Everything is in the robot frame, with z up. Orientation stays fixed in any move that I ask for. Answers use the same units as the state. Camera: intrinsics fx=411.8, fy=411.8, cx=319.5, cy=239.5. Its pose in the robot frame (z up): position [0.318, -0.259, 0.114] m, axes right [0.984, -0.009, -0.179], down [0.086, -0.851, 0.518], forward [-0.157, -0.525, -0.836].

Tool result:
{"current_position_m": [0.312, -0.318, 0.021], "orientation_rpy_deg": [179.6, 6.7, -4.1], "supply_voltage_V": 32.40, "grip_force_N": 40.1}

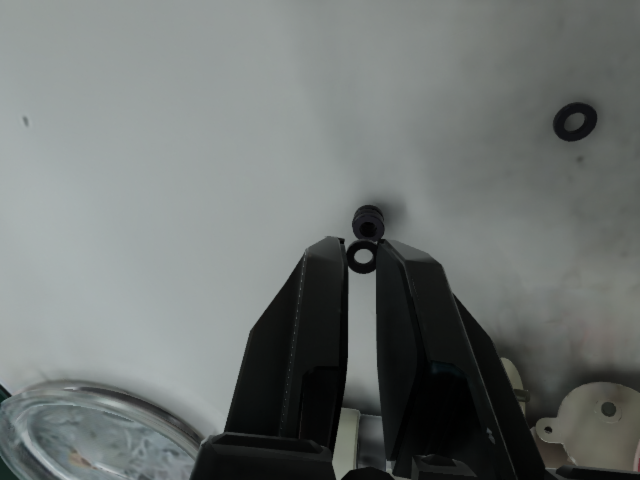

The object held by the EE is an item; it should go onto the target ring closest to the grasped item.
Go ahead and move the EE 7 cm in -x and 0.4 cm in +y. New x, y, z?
[0.242, -0.314, 0.021]
